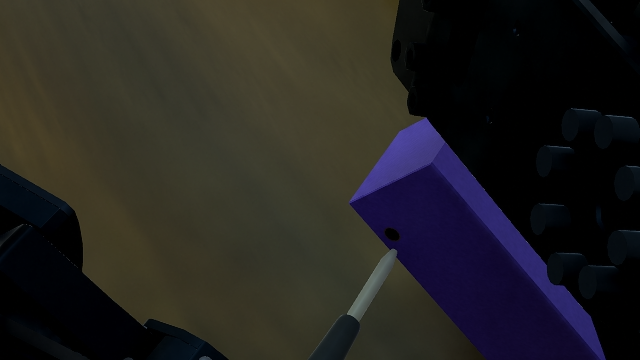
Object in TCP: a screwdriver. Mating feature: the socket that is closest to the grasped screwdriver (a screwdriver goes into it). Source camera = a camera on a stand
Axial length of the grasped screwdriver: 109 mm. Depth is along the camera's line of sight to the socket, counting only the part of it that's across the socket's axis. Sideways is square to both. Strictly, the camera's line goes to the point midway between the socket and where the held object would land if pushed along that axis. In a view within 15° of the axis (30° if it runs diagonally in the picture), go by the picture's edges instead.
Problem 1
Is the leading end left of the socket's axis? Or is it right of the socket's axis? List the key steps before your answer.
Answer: Leading end at (394, 251), socket at (392, 234)
Gap along the axis ≈ 5.8 mm
Pushed straight in, it lands at (401, 240)
Its miss has a component of 11.0 px right
Scale that way ≈ 2.9 px/mm
Offset = 11.0 / 2.9 = 3.8 mm
So: right
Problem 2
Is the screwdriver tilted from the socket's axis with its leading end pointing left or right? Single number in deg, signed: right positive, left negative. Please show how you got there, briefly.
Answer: Leading end at (394, 251)
30 mm back along its center line: (356, 312)
If it were straight, that would be at (355, 309)
The difference has a component of 1.8 px right
At about 3.06 px/mm, that's 1.8 / 3.06 = 0.6 mm
Its back end leans asin(0.6 / 30) = 1° that way, so its leading end points left
So: -1
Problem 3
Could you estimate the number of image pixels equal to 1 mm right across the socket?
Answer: 2.9
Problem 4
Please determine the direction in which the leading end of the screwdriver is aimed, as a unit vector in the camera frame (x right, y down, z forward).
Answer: [0.45, -0.63, 0.63]
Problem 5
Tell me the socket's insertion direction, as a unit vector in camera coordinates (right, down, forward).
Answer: [0.46, -0.61, 0.65]
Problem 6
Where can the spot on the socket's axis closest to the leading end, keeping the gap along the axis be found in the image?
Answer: (385, 245)
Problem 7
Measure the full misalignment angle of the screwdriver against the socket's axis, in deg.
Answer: 2
